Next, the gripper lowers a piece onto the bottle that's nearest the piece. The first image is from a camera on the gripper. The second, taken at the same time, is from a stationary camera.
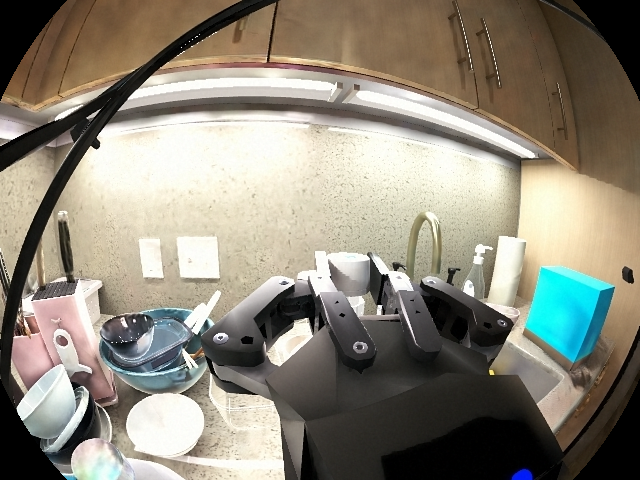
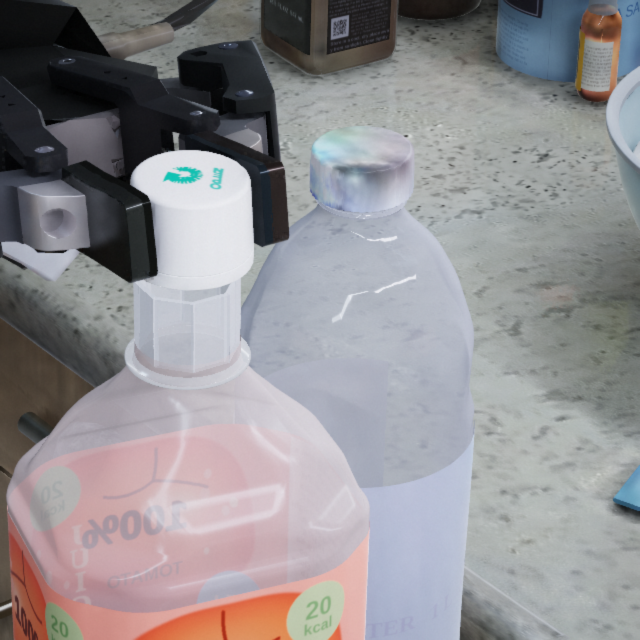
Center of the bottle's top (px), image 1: (345, 299)
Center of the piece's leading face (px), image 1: (346, 289)
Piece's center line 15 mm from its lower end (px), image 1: (347, 268)
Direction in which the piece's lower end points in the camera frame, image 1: [-0.03, 0.99, 0.12]
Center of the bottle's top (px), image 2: (187, 278)
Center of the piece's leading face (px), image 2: (189, 257)
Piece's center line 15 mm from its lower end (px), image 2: (190, 205)
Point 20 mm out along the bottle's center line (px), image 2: (186, 208)
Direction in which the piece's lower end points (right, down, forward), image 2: [-0.05, 0.85, 0.53]
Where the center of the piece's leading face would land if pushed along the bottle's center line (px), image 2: (189, 281)
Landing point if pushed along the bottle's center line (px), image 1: (345, 298)
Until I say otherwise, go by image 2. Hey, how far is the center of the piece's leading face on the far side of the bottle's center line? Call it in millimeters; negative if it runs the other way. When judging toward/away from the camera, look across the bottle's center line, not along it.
-1.8
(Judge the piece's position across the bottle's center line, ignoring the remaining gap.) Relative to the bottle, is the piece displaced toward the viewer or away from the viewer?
Toward the viewer
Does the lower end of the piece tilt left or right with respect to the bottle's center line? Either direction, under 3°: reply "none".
none
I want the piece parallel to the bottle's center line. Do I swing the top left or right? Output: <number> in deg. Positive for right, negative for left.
-1.3
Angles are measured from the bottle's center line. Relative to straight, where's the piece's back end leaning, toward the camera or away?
It's leaning toward the camera.
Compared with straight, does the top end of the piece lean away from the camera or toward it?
toward
